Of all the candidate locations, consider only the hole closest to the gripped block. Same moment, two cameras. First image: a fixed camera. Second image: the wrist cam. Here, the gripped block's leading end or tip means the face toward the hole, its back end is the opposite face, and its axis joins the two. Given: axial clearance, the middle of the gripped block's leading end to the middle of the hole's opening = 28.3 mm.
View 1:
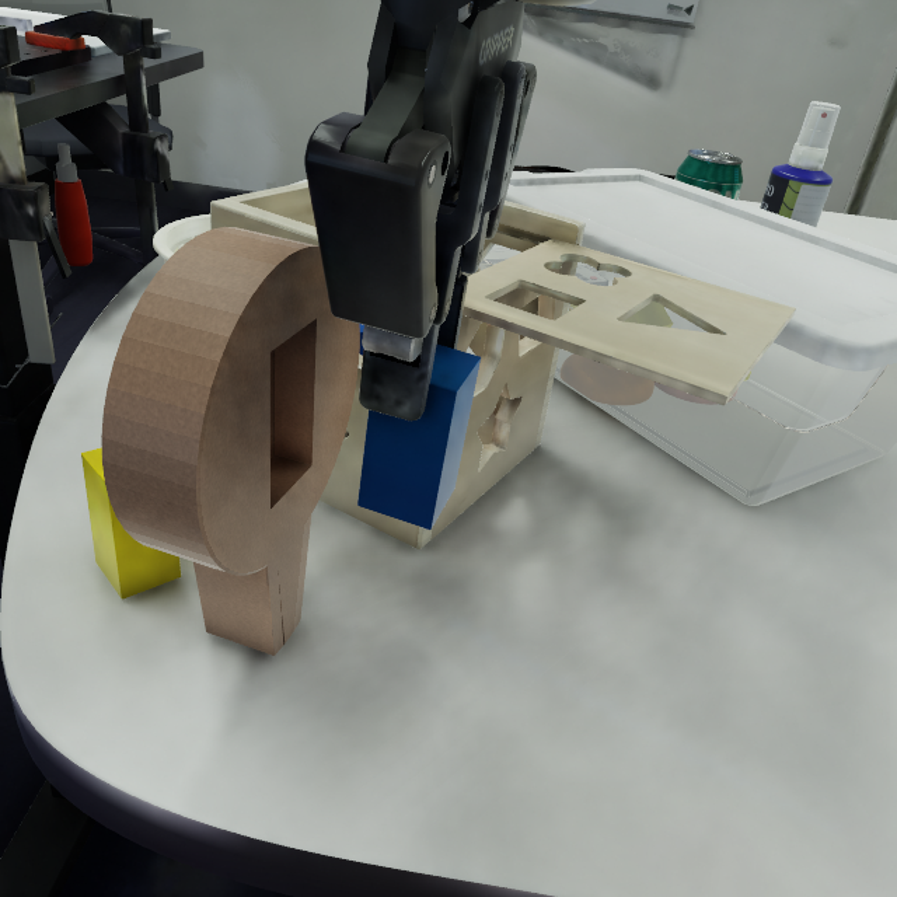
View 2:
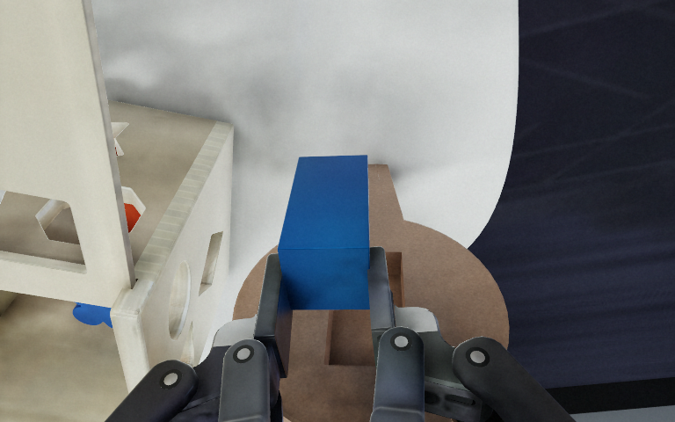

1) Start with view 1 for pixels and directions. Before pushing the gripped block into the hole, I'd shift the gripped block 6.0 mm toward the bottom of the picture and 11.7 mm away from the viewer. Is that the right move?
Not yet. That move goes the wrong way. Swing the gripped block's back end 2° toward the top of the picture, pivoting on its leading end. Move the gripped block 6.0 mm toward the bottom of the picture and 11.7 mm toward the viewer. Then guide it straight in.
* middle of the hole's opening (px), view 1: [293, 414]
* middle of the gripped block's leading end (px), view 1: [380, 421]
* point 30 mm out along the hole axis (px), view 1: [370, 436]
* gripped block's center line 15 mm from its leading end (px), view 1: [418, 433]
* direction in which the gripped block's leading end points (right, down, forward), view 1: [-0.94, -0.30, 0.18]
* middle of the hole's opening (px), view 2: [367, 301]
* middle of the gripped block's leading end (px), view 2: [333, 254]
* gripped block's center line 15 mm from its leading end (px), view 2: [331, 225]
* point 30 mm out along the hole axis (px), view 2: [366, 253]
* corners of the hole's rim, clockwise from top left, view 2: [334, 251], [401, 251], [409, 367], [323, 364]
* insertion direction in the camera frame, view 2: [0.06, 0.77, 0.63]
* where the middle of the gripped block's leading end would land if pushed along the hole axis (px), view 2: [337, 299]
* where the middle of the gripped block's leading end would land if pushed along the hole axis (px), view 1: [310, 402]

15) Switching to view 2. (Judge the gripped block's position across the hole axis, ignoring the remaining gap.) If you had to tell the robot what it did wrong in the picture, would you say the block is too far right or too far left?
I'd say it's too far left.

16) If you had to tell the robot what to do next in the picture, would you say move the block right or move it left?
I'd say move it right.
